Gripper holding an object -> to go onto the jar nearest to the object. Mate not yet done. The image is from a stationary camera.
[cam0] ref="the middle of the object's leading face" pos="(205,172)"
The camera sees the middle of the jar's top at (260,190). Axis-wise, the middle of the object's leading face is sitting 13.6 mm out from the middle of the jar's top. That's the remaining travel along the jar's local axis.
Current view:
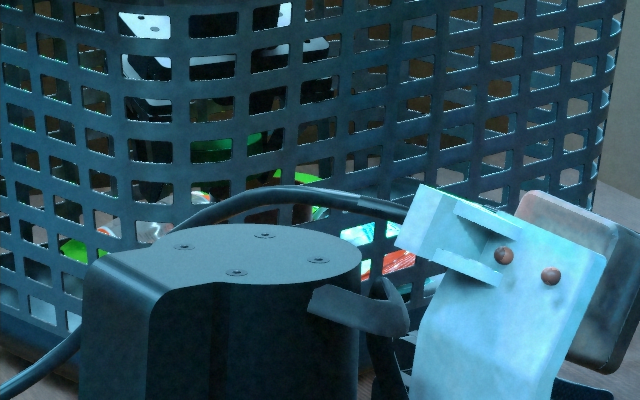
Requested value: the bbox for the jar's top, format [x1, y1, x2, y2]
[209, 175, 312, 205]

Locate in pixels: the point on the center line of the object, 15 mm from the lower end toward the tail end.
(204,146)

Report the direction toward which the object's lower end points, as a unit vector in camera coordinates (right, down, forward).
[0.02, 0.96, 0.27]

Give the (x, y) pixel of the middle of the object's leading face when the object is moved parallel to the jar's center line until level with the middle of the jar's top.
(205,195)

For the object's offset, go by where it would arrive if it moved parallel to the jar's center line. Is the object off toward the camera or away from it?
toward

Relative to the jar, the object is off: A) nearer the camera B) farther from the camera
A

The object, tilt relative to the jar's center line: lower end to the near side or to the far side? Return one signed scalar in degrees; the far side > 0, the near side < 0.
-1

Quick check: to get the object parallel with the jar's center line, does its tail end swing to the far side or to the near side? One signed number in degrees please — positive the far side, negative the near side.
-1

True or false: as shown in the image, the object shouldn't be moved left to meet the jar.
True

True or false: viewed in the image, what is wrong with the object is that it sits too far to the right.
False
